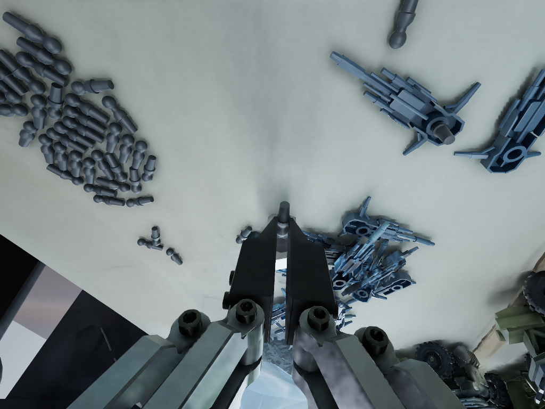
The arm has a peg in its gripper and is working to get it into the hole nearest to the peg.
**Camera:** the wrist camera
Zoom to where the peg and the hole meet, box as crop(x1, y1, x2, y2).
crop(230, 180, 330, 280)
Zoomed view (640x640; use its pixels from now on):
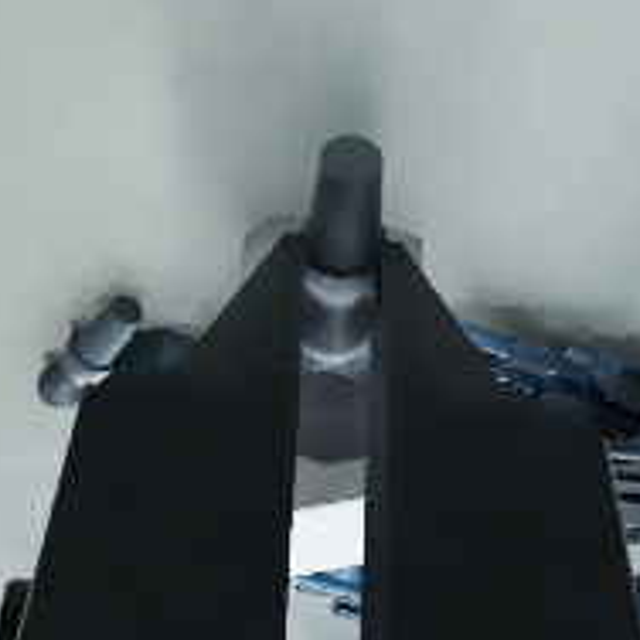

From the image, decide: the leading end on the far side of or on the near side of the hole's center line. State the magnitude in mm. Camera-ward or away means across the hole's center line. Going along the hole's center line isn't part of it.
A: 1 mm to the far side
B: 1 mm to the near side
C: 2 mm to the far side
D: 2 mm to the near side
A

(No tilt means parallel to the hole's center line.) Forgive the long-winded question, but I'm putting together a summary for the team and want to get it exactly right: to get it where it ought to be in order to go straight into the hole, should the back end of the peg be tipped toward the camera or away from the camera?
Toward

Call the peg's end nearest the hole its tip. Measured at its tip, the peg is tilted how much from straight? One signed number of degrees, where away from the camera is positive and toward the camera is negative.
-18°

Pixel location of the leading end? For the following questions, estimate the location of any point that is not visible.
(331, 343)

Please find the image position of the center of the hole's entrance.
(330, 394)

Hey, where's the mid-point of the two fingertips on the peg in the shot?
(340, 250)

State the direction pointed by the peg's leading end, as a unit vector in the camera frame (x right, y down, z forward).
[-0.04, 0.67, 0.74]

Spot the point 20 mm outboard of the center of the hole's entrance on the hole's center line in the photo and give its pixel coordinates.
(340, 324)

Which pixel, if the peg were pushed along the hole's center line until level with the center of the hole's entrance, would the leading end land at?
(325, 385)
